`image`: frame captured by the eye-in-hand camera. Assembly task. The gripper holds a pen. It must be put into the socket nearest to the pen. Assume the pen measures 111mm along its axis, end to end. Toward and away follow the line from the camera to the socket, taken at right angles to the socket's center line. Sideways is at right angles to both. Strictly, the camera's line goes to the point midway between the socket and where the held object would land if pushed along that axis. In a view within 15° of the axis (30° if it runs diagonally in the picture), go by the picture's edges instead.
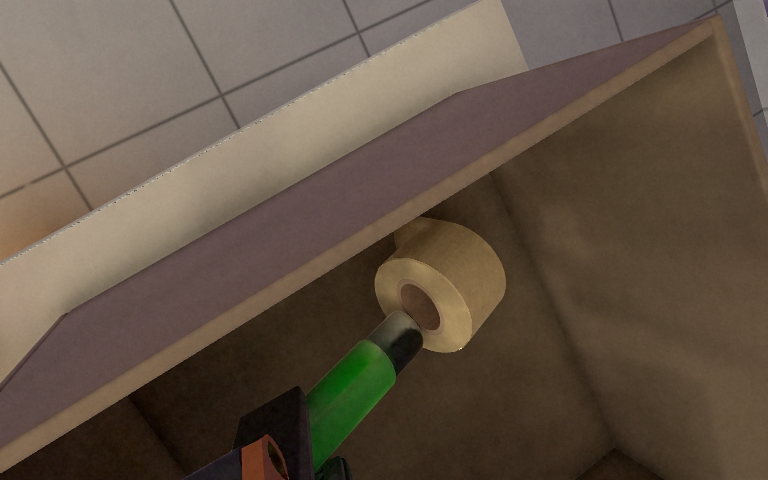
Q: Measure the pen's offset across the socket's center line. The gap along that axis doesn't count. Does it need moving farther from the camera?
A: No.

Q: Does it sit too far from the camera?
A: Yes.

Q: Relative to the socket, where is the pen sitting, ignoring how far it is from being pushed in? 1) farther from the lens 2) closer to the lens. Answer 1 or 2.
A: 1
